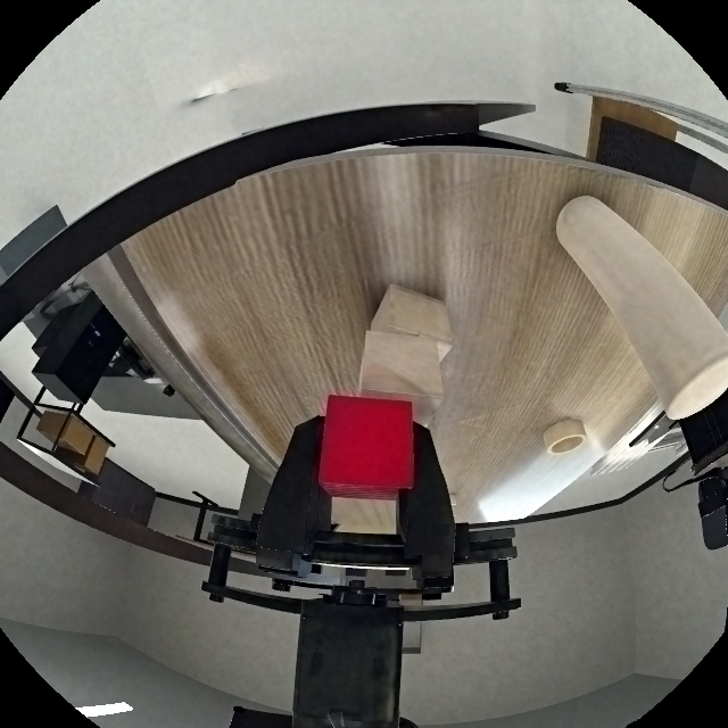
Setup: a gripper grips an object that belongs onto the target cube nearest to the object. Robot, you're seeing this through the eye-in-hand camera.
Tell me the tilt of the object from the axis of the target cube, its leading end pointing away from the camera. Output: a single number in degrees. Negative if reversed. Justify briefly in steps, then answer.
Leading end at [366, 415]
20 mm back along its center line: [364, 467]
If it were straight, that would be at [363, 465]
The difference has a component of 2.7 px away from the camera
At about 1.05 px/mm, that's 2.7 / 1.05 = 2.6 mm
Its back end leans asin(2.6 / 20) = 7° that way, so its leading end points towards the camera
Answer: -7
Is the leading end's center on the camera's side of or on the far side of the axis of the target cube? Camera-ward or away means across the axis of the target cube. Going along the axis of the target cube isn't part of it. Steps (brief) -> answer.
Leading end at [366, 415], target cube at [395, 415]
Gap along the axis ≈ 2.9 mm
Pushed straight on, it lands at [367, 408]
Its miss has a component of 5.4 px towards the camera
Scale that way ≈ 1.37 px/mm
Offset = 5.4 / 1.37 = 3.9 mm
Answer: Camera's side
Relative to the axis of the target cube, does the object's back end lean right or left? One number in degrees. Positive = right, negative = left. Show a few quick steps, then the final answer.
Leading end at [366, 415]
20 mm back along its center line: [364, 467]
If it were straight, that would be at [363, 465]
The difference has a component of 0.7 px right
At about 2.92 px/mm, that's 0.7 / 2.92 = 0.2 mm
Its back end leans asin(0.2 / 20) = 1° that way, so its leading end points left
Answer: 1
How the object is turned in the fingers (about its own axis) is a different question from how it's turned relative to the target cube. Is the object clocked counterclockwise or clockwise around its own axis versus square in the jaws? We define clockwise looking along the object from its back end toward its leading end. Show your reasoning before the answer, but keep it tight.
Across its leading end, its midline runs from [328, 411] to [404, 417]
Square in the fingers, that would run from [329, 413] to [405, 415]
So it's rolled about 7° clockwise
Answer: Clockwise
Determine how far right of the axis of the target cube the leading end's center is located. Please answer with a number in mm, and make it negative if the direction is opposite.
-11.0
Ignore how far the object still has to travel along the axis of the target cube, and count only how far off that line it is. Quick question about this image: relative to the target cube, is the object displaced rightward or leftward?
It's displaced leftward.
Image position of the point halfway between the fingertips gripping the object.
[365, 435]
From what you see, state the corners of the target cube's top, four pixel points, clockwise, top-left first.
[360, 388], [444, 397], [423, 435], [354, 428]
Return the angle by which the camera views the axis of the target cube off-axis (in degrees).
59°
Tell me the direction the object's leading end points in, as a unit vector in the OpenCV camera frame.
[0.05, -0.84, 0.55]
